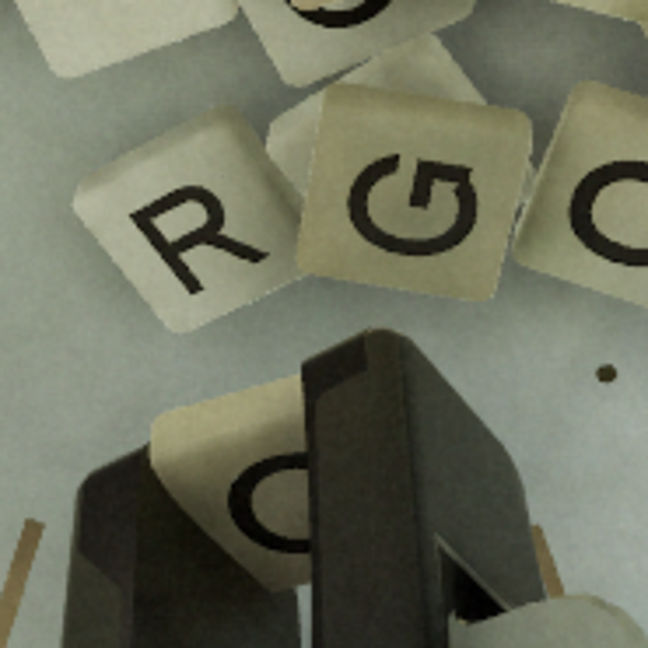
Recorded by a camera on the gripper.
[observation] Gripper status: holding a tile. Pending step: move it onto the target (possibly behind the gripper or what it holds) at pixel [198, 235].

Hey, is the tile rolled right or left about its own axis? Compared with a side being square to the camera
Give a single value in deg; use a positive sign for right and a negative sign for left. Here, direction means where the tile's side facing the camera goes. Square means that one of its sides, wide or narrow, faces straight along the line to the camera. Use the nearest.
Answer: -19

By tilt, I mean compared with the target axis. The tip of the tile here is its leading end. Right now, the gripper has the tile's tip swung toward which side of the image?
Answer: Left

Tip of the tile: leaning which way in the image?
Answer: Left

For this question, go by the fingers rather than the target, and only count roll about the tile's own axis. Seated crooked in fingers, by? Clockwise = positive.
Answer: +13°

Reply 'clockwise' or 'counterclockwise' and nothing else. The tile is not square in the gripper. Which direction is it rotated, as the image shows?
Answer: clockwise

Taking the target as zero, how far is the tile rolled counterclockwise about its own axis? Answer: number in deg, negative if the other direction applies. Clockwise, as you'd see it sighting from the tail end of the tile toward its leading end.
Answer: -12

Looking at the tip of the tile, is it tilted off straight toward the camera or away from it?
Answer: Toward

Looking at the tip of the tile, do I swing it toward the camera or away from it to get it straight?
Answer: Away
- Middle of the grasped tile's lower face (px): (300, 461)
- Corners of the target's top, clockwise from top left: (63, 203), (225, 118), (333, 267), (174, 342)
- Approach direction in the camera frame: [0.12, -0.49, 0.87]
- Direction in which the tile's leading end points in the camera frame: [0.00, -0.57, 0.82]
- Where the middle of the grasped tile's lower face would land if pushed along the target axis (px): (325, 258)
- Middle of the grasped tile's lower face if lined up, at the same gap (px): (147, 432)
